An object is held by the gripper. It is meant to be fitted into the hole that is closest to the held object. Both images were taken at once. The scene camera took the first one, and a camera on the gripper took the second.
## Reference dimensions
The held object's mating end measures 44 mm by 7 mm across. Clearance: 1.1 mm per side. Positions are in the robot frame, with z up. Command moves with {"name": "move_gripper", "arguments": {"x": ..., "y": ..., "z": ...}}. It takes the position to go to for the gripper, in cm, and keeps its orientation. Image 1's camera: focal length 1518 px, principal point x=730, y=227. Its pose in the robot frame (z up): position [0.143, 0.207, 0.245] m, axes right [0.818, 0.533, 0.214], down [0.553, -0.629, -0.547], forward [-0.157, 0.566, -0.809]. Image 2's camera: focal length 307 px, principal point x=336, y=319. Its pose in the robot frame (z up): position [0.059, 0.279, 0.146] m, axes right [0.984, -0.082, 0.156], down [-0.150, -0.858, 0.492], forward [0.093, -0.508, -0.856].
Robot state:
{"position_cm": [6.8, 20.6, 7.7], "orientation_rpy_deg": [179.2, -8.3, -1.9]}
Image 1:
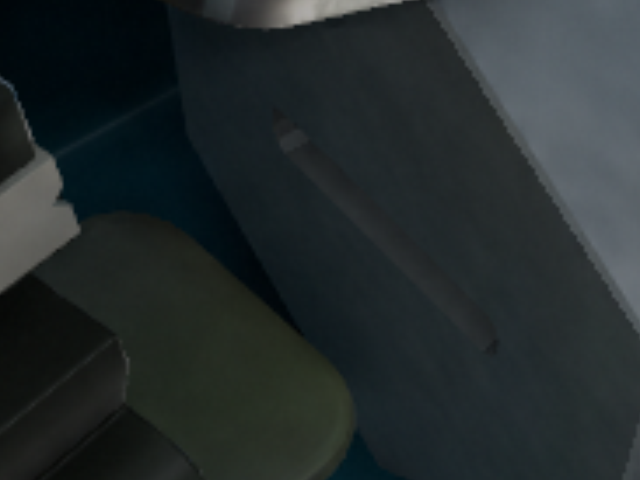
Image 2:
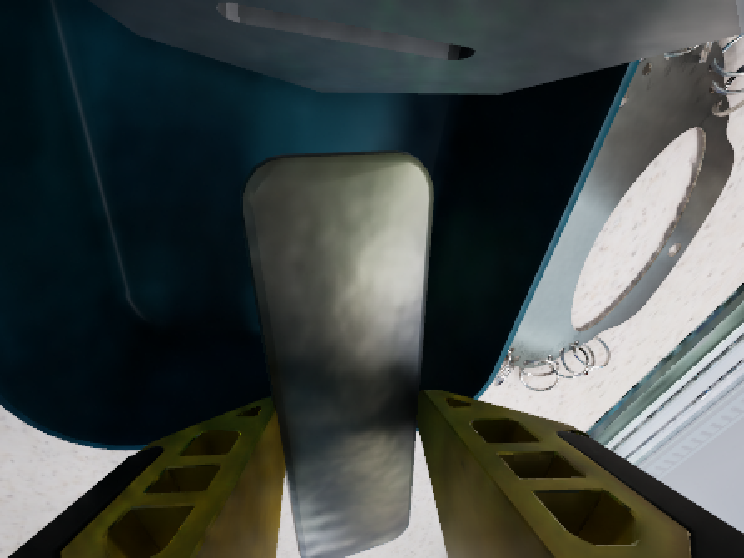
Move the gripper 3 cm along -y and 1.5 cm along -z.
{"name": "move_gripper", "arguments": {"x": 6.8, "y": 17.6, "z": 6.2}}

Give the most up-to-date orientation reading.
[179.2, -8.3, -1.9]
